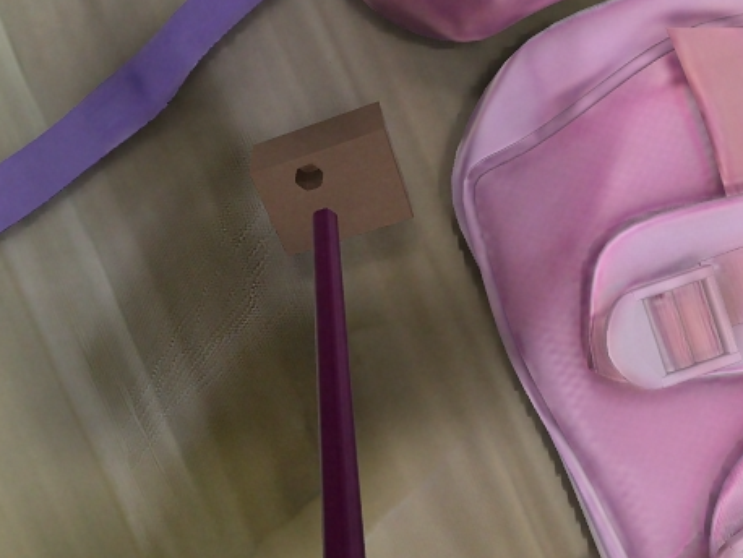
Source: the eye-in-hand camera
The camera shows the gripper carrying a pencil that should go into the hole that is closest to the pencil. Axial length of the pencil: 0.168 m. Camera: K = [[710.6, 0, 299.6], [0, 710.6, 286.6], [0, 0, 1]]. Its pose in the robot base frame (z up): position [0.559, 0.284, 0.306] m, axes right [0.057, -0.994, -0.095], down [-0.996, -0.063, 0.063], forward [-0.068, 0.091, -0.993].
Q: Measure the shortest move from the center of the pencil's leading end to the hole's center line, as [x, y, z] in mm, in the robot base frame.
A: [-3.7, 4.3, -1.8]

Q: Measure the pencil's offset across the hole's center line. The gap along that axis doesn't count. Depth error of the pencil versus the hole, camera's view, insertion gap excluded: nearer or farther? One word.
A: nearer

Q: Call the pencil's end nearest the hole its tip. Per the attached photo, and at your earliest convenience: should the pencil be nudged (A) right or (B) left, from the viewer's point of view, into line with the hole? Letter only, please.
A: B

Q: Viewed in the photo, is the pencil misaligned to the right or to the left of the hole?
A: Right

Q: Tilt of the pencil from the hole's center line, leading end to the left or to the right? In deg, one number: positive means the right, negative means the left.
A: 0

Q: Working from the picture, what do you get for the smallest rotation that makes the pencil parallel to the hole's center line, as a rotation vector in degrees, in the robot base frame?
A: [-1, 4, 0]

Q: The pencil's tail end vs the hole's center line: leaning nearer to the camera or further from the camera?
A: Further

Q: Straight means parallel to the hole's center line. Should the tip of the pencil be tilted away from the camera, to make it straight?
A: Yes
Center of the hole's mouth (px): [309, 177]
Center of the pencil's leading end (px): [324, 218]
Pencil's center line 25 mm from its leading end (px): [327, 270]
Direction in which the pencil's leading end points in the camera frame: [-0.01, -0.65, 0.76]
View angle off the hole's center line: 28 deg
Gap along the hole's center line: 34.2 mm
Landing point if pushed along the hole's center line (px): [321, 166]
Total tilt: 4 deg
